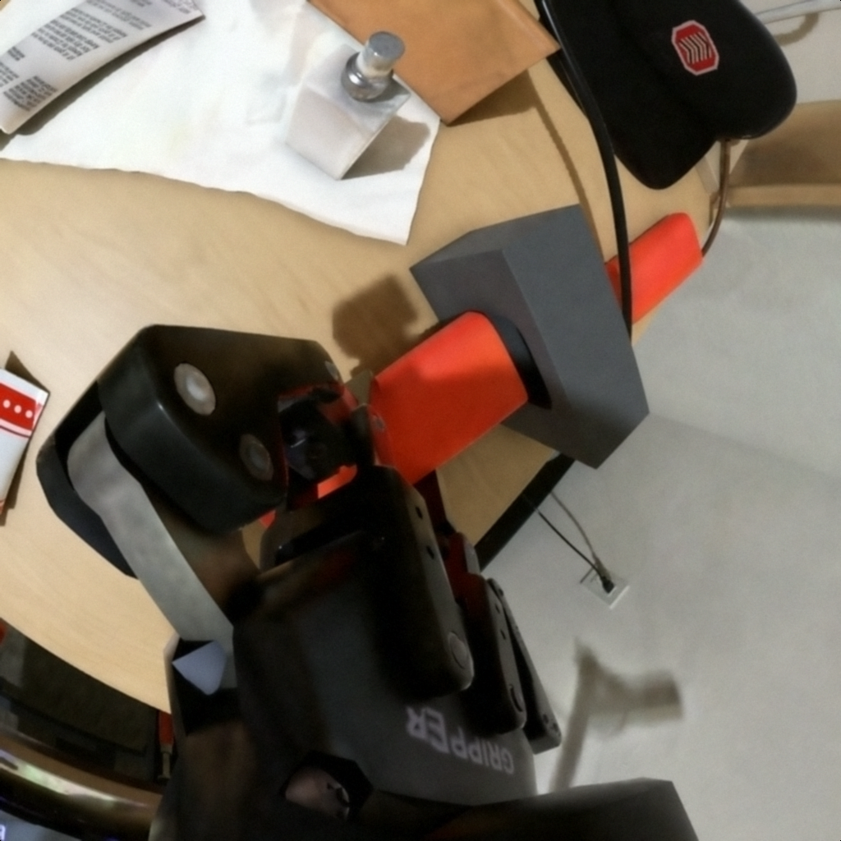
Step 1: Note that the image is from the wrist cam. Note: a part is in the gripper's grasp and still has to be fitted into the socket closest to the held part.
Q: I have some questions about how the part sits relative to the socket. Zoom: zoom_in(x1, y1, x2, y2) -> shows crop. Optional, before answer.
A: zoom_in(190, 150, 560, 520)
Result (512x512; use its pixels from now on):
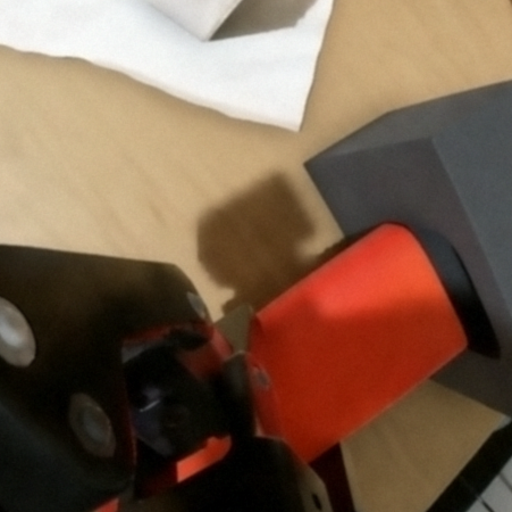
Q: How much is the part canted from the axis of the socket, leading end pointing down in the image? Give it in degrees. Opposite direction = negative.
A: +2
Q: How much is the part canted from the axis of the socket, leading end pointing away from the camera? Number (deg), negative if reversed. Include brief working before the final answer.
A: If it were straight, the part would be seen about 66° from end-on
It's seen about 69° from end-on
Its tail end leans 69 - 66 = 3° farther from the camera, so its leading end points closer to the camera
Answer: -3
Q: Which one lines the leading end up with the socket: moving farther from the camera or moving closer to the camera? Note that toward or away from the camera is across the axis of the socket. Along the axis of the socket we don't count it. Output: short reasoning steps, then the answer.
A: Leading end at (427,285), socket at (456,295)
Gap along the axis ≈ 2.6 mm
Pushed straight in, it lands at (433,280)
Its miss has a component of 8.2 px farther from the camera
Scale that way ≈ 1.54 px/mm
Offset = 8.2 / 1.54 = 5.3 mm
Answer: Closer
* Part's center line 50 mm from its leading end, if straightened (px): (284,396)
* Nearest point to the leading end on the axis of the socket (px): (449,301)
